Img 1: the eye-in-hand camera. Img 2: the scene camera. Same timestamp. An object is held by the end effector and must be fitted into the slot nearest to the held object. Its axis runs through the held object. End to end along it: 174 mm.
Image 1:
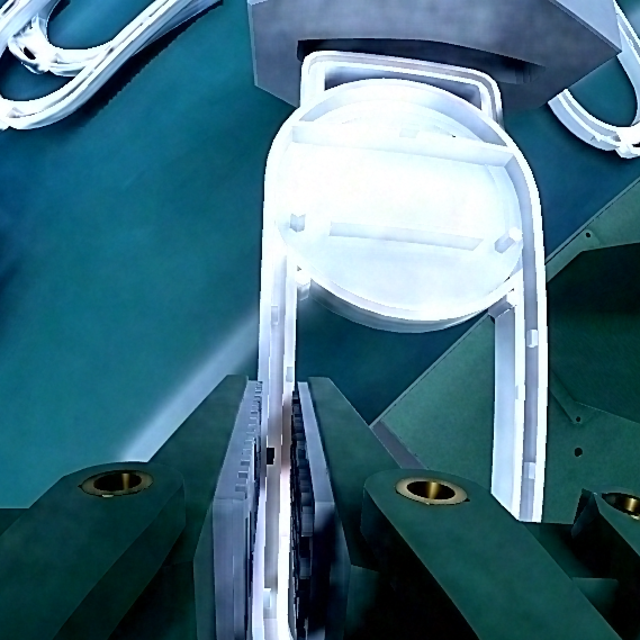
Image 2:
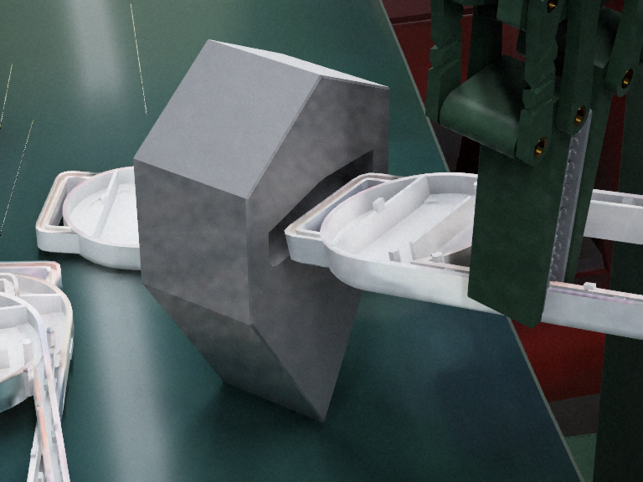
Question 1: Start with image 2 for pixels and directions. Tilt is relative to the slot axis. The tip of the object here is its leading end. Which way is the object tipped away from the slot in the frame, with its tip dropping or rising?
dropping
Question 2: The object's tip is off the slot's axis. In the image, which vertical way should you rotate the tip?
Up
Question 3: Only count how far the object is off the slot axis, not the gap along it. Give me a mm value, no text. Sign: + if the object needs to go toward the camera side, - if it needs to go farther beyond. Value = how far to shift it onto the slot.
-6.4
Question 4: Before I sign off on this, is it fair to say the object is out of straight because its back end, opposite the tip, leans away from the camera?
No
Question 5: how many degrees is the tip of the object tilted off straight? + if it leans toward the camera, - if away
-11°
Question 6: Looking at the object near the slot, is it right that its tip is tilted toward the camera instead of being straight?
No
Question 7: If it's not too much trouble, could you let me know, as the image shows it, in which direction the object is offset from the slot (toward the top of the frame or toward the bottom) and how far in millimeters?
Toward the bottom of the frame, 3.5 mm
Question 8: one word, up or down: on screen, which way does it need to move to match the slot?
up
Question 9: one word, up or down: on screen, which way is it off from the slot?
down
